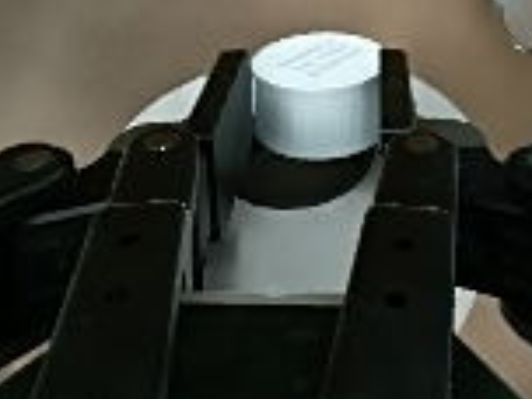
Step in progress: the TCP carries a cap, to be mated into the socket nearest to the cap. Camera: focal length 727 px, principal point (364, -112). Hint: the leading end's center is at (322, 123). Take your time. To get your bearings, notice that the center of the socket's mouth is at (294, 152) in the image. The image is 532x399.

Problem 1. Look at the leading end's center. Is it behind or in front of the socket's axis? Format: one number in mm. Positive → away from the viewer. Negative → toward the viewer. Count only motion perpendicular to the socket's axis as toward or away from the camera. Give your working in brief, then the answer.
Leading end at (322, 123), socket at (294, 152)
Gap along the axis ≈ 9.0 mm
Pushed straight in, it lands at (323, 156)
Its miss has a component of 6.5 px toward the viewer
Scale that way ≈ 2.85 px/mm
Offset = 6.5 / 2.85 = 2.3 mm
Answer: -2.3
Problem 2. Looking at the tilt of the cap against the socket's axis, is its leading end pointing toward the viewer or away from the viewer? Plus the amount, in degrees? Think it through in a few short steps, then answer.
Leading end at (322, 123)
10 mm back along its center line: (321, 81)
If it were straight, that would be at (321, 84)
The difference has a component of 3.5 px away from the viewer
At about 2.53 px/mm, that's 3.5 / 2.53 = 1.4 mm
Its back end leans asin(1.4 / 10) = 8° that way, so its leading end points toward the viewer
Answer: toward, 8 deg
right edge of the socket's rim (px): (365, 147)
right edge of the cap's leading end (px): (388, 118)
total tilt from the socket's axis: 8 deg
